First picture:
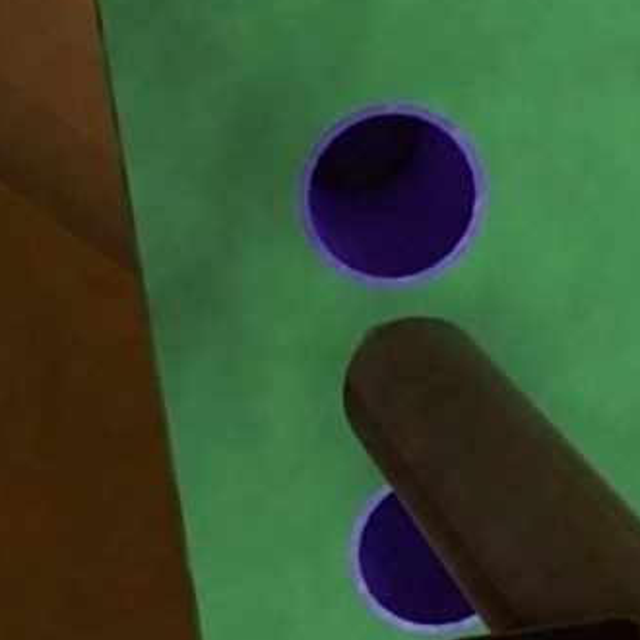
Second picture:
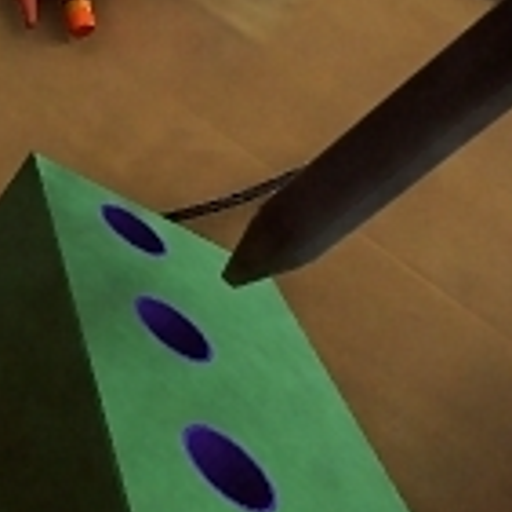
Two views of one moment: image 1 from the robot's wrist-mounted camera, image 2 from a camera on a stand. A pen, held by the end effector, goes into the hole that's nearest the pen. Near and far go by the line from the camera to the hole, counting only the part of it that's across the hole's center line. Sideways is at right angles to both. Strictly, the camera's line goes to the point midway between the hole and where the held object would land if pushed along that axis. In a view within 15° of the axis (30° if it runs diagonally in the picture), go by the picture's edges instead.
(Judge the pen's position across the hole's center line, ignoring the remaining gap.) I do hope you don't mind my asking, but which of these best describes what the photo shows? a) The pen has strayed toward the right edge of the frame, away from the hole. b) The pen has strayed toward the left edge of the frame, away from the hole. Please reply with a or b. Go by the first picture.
b
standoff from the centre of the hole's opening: 16 mm
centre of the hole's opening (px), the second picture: (173, 328)
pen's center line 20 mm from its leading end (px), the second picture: (326, 201)
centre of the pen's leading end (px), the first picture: (378, 340)
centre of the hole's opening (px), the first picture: (392, 196)
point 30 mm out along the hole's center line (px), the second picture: (286, 202)

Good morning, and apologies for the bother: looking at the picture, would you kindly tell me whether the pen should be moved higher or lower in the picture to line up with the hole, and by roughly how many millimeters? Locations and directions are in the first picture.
Higher, by 9 mm

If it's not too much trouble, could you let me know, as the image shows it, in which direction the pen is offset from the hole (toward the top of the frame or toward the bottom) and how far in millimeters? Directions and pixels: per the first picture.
Toward the bottom of the frame, 9 mm

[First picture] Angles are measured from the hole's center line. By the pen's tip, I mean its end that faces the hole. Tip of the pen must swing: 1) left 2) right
2

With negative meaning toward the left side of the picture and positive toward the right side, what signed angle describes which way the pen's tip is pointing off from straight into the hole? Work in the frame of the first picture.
-8°
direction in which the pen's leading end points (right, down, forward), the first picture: [-0.26, -0.31, 0.92]
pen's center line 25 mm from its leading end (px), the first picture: (462, 446)
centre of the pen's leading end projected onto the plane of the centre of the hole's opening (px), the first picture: (358, 293)
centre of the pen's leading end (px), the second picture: (226, 282)

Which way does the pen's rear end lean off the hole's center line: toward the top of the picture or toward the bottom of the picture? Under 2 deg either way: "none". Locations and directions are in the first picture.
down

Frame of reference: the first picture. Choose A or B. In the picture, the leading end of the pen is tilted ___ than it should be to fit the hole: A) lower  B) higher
B
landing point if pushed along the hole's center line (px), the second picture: (166, 349)

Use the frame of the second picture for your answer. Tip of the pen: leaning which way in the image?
Left
